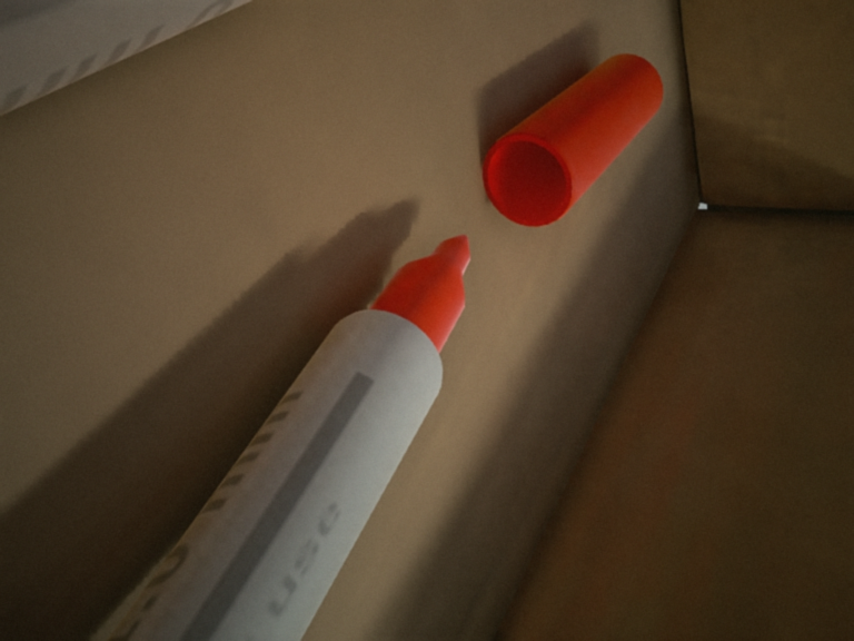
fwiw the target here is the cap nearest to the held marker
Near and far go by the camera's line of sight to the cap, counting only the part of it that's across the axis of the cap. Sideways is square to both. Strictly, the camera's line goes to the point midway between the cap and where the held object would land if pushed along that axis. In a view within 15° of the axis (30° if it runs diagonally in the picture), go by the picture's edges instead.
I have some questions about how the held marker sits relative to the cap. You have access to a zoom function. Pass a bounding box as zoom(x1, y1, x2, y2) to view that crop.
zoom(280, 40, 660, 420)
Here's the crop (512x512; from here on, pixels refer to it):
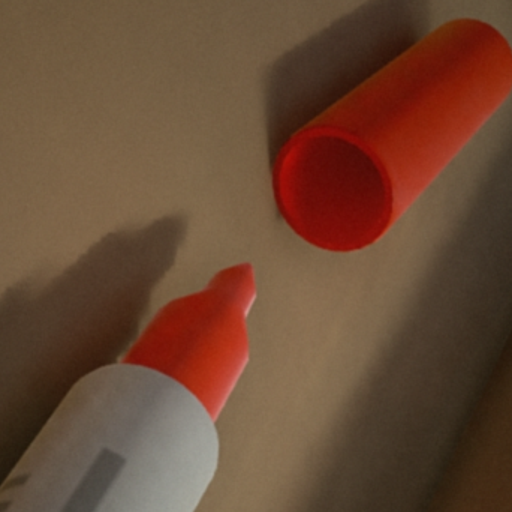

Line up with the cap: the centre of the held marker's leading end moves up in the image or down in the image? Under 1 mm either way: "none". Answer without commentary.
none

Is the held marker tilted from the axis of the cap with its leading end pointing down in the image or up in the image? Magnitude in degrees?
Up, 9.7°

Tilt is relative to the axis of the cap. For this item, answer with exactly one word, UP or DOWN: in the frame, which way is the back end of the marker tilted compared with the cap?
DOWN

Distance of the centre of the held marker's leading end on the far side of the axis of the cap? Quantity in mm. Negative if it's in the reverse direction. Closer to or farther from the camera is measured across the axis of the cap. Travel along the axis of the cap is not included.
0.4

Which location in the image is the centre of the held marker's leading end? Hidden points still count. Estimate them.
(247,267)

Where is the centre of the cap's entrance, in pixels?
(331,191)

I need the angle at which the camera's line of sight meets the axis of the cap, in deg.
32.0°

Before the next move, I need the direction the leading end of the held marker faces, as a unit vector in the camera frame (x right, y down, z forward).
[0.37, -0.59, 0.72]

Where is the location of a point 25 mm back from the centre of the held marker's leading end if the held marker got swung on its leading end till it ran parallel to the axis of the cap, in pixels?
(74,423)

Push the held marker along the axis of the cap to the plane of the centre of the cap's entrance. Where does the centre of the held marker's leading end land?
(328,193)
